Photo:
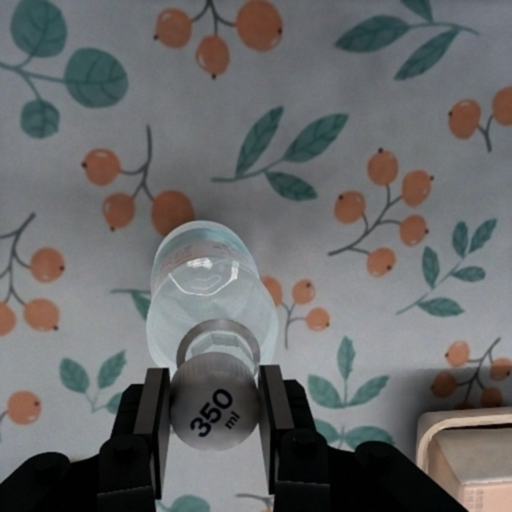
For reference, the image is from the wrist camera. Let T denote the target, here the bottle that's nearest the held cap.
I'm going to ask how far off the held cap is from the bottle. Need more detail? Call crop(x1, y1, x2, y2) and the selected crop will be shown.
crop(120, 280, 280, 440)
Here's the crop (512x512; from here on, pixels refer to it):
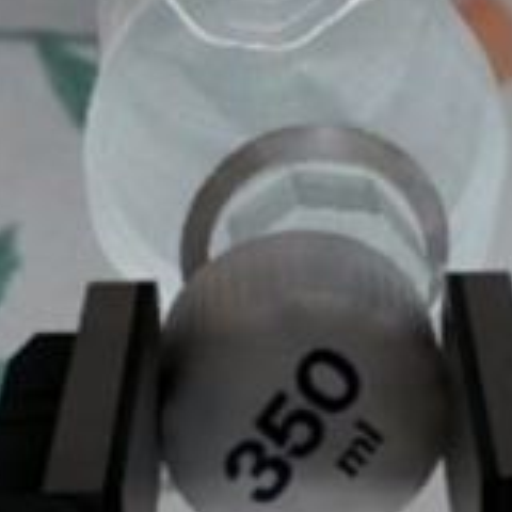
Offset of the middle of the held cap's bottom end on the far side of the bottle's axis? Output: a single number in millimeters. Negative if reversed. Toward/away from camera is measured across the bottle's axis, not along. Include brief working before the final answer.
Leading end at (296, 354), bottle at (325, 304)
Gap along the axis ≈ 10.2 mm
Pushed straight on, it lands at (291, 312)
Its miss has a component of 2.3 px further from the camera
Scale that way ≈ 8.19 px/mm
Offset = 2.3 / 8.19 = 0.3 mm
Final answer: 0.3
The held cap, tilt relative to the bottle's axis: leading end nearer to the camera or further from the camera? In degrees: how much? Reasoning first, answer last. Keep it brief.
If it were straight, the held cap would be seen about 27° from end-on
It's seen about 30° from end-on
Its tail end leans 30 - 27 = 3° further from the camera, so its leading end points nearer to the camera
Final answer: Nearer, 3 degrees
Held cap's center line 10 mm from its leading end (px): (303, 404)
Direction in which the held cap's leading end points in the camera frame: [-0.14, -0.29, 0.95]
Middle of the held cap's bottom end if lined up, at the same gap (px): (332, 345)
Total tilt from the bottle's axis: 3 degrees
